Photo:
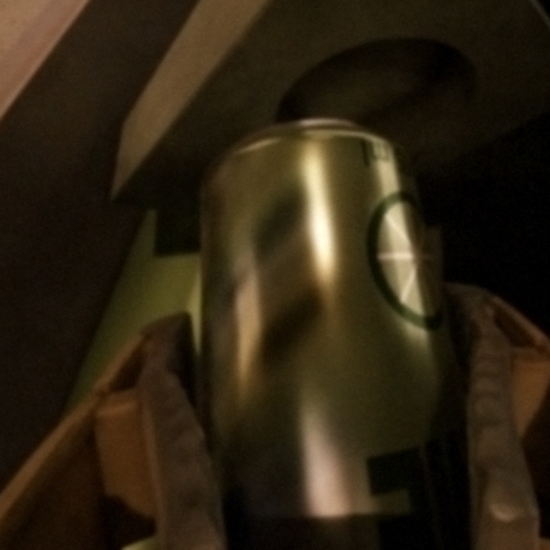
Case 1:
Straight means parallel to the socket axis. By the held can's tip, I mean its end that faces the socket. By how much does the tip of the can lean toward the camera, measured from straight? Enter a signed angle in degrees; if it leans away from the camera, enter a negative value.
8.6°
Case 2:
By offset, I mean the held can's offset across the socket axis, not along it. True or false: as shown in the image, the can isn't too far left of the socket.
False
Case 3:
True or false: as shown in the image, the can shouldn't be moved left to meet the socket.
True
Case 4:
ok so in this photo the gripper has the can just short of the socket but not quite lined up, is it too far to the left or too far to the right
too far to the left
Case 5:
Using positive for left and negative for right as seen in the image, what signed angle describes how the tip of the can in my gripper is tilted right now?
-2.5°
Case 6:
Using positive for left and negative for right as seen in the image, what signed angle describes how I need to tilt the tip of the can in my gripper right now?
2.5°
